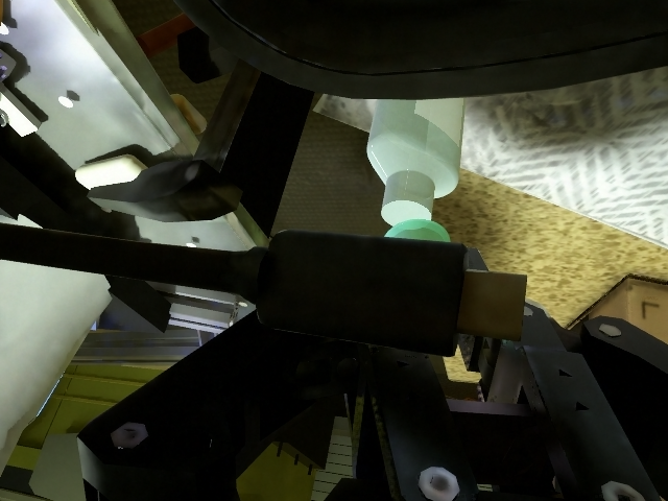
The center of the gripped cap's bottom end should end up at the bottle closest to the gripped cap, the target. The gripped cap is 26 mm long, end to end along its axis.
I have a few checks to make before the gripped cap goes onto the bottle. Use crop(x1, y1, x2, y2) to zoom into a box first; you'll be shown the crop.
crop(320, 140, 470, 290)
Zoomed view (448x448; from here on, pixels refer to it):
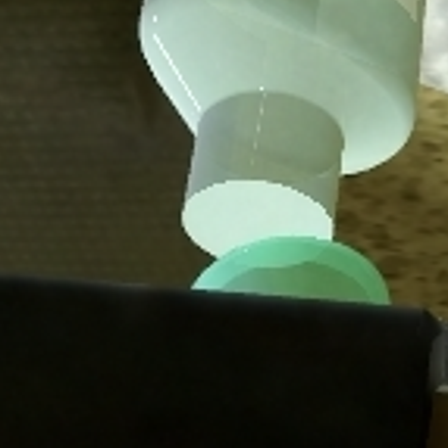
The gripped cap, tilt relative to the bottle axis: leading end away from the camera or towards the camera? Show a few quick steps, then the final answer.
If it were straight, the gripped cap would be seen about 58° from end-on
It's seen about 43° from end-on
Its back end leans 58 - 43 = 15° towards the camera, so its leading end points away from the camera
Answer: away
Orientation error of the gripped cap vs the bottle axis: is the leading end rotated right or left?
left
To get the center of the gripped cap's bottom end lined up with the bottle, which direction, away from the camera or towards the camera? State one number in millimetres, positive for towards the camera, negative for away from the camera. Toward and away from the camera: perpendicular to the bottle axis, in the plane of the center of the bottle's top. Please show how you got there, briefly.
Leading end at [286, 311], bottle at [256, 225]
Gap along the axis ≈ 13.1 mm
Pushed straight on, it lands at [298, 215]
Its miss has a component of 15.2 px towards the camera
Scale that way ≈ 4.97 px/mm
Offset = 15.2 / 4.97 = 3.1 mm
Answer: -3.1
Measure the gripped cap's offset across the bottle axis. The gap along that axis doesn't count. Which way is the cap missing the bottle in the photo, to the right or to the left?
It's missing it to the right.
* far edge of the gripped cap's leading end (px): [279, 383]
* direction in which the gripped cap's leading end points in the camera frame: [0.03, -0.69, 0.73]
